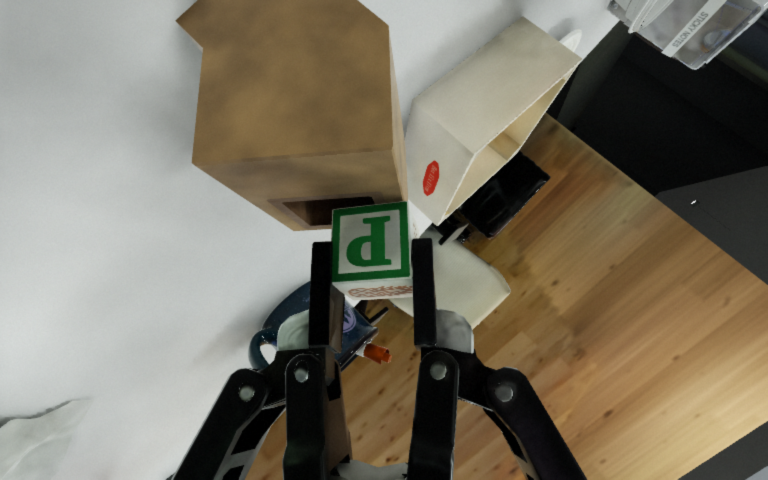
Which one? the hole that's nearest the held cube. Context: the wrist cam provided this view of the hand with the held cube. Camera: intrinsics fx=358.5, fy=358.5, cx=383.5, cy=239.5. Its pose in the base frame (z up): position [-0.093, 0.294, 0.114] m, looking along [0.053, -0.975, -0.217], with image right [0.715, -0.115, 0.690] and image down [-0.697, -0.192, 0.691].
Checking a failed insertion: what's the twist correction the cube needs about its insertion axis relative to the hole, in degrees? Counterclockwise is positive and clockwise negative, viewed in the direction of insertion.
-6°

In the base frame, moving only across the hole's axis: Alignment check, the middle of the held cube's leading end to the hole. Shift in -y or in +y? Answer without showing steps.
+y

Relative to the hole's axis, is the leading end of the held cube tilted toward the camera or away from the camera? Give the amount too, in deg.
away, 8°

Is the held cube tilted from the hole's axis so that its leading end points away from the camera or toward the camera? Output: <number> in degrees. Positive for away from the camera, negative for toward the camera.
+8

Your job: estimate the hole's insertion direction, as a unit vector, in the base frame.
[0.67, -0.03, -0.74]

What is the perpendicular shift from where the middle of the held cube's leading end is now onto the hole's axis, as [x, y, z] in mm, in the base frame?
[-11.9, 4.3, -11.0]

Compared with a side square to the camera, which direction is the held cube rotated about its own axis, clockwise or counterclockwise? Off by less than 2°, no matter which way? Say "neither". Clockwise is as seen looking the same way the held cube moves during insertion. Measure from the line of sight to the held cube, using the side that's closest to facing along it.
counterclockwise

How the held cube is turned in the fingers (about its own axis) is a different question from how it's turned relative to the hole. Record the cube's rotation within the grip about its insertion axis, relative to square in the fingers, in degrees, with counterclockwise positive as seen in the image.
+5°
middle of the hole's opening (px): (337, 212)
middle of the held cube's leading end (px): (378, 220)
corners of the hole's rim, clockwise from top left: (280, 202), (371, 196), (383, 221), (310, 225)
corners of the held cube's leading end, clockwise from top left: (331, 208), (408, 199), (419, 230), (354, 236)
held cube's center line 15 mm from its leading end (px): (378, 254)
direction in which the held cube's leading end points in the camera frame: [-0.01, -0.93, 0.37]
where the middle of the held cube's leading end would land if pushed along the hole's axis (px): (378, 213)
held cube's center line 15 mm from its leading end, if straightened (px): (379, 256)
